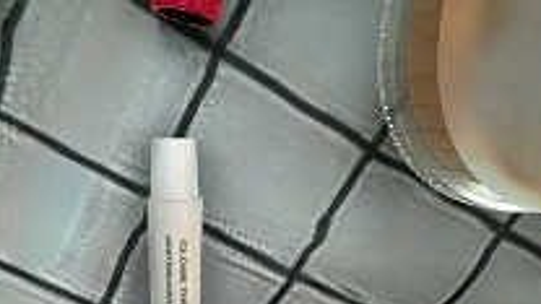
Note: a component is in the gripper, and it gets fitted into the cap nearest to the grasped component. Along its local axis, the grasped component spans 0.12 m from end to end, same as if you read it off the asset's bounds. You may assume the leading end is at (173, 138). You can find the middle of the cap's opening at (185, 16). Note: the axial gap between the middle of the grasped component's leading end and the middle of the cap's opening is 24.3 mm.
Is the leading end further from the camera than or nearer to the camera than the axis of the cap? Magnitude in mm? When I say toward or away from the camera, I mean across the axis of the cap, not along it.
Unclear from this view: somewhere between 3.0 mm nearer and 9.0 mm further. I'd look again from closer, or from another side.
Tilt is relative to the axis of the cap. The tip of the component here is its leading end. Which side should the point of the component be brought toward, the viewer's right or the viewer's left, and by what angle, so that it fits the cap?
The viewer's right, 12°
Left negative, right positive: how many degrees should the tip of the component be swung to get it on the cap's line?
12°
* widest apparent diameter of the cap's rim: 60 px
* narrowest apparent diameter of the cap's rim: 12 px
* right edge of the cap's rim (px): (214, 23)
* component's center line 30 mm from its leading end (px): (175, 256)
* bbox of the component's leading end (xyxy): [151, 137, 195, 139]
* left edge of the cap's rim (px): (155, 9)
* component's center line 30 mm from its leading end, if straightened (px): (153, 254)
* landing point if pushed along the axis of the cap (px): (194, 19)
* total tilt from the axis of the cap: 12 degrees
